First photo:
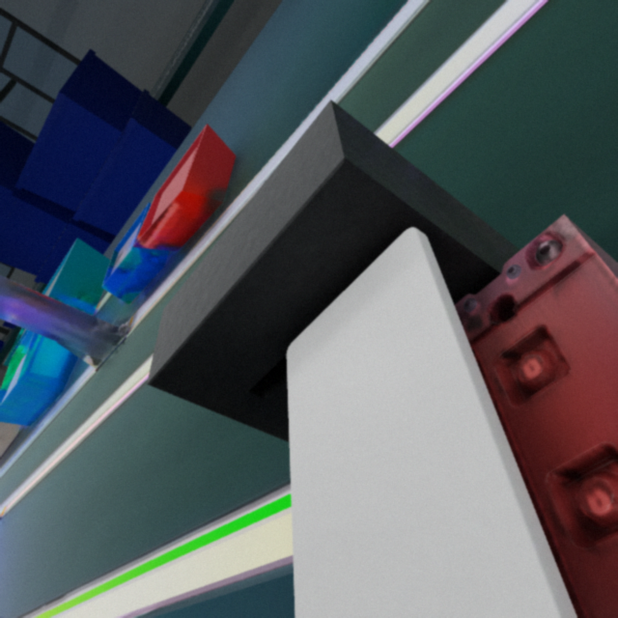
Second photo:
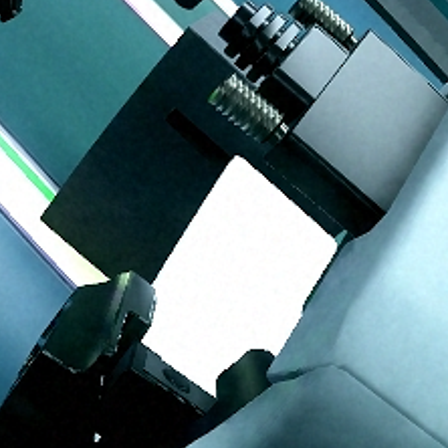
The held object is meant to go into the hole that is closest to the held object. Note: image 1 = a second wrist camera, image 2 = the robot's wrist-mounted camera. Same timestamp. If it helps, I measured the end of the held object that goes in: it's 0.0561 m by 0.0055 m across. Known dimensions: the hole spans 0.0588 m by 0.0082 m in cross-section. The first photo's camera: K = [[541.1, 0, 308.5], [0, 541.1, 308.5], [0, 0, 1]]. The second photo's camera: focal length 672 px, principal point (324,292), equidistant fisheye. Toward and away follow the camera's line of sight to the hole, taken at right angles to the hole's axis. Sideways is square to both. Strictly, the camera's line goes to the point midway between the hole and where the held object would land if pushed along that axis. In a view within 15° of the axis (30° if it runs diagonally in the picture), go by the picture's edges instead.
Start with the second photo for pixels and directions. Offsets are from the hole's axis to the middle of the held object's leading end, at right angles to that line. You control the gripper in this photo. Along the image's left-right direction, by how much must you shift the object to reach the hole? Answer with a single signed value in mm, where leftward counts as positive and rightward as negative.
+32.1 mm
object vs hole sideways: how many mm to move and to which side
32.1 mm, left
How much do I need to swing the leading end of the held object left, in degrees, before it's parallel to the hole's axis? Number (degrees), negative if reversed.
-0.3
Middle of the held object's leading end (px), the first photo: (350,294)
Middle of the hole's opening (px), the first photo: (307,349)
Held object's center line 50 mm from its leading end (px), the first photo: (375,440)
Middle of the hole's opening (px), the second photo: (220,159)
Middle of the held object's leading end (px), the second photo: (284,202)
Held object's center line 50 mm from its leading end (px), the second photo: (259,264)
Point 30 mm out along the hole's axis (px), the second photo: (199,189)
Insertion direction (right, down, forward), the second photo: [0.13, -0.55, 0.83]
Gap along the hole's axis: 7.9 mm
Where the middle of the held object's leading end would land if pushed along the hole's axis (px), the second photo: (288,194)
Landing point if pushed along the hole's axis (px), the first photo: (347,276)
